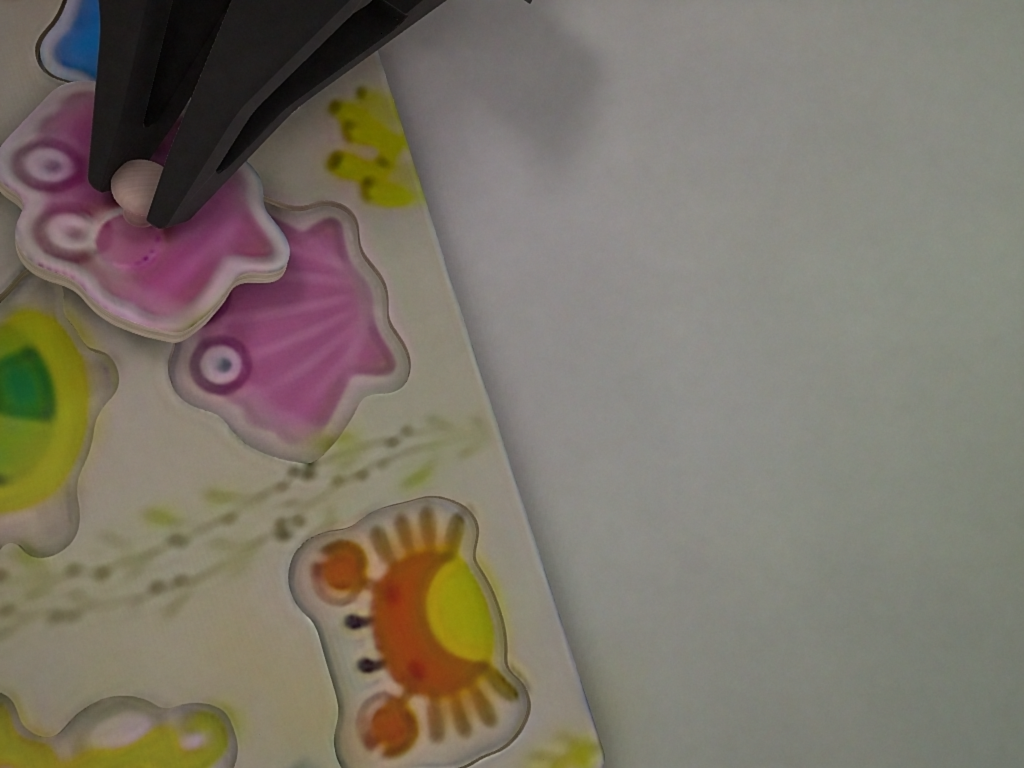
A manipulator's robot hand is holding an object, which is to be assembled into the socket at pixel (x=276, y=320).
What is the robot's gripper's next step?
Tilt the object's rear end 11° left and 17° toward the camera, pivoting on its lower end. Shift the object 25.3 mm right and 21.6 mm toward the camera. Then slide it straight in.
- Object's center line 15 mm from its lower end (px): (146, 161)
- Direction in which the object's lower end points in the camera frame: [-0.34, 0.50, 0.79]
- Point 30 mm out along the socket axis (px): (278, 279)
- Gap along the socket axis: 19.7 mm
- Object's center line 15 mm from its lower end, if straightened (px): (133, 181)
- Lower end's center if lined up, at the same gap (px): (277, 294)
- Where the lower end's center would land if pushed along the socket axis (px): (150, 241)
